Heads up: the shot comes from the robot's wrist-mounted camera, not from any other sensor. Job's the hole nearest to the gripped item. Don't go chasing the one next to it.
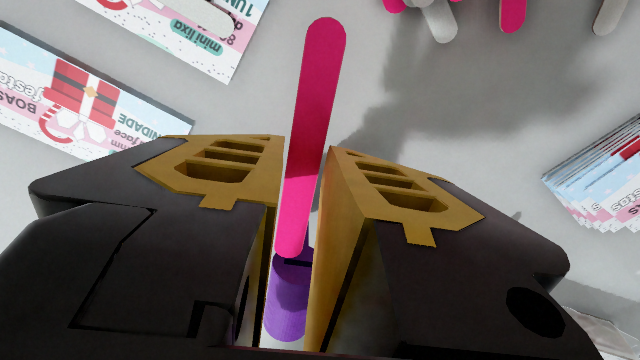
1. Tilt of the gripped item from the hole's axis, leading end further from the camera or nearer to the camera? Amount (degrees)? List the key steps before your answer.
If it were straight, the gripped item would be seen about 42° from end-on
It's seen about 44° from end-on
Its tail end leans 44 - 42 = 2° further from the camera, so its leading end points nearer to the camera
Answer: 2 degrees nearer

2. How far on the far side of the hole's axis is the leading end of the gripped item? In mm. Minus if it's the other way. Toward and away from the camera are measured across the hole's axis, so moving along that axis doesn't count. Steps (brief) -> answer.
Leading end at [286, 256], hole at [299, 263]
Gap along the axis ≈ 6.9 mm
Pushed straight in, it lands at [284, 269]
Its miss has a component of 9.0 px nearer to the camera
Scale that way ≈ 2.05 px/mm
Offset = 9.0 / 2.05 = 4.4 mm
Answer: -4.4

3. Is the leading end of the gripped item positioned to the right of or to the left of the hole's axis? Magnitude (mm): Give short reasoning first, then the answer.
Leading end at [286, 256], hole at [299, 263]
Gap along the axis ≈ 6.9 mm
Pushed straight in, it lands at [284, 269]
Its miss has a component of 13.8 px to the left
Scale that way ≈ 2.63 px/mm
Offset = 13.8 / 2.63 = 5.2 mm
Answer: 5.2 mm left

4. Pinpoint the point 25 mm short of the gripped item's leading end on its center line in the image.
[296, 202]

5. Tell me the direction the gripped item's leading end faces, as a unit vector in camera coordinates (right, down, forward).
[-0.18, 0.82, 0.54]

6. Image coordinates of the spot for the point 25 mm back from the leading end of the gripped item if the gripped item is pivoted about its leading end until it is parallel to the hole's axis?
[296, 204]

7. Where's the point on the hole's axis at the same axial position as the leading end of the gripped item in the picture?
[302, 250]
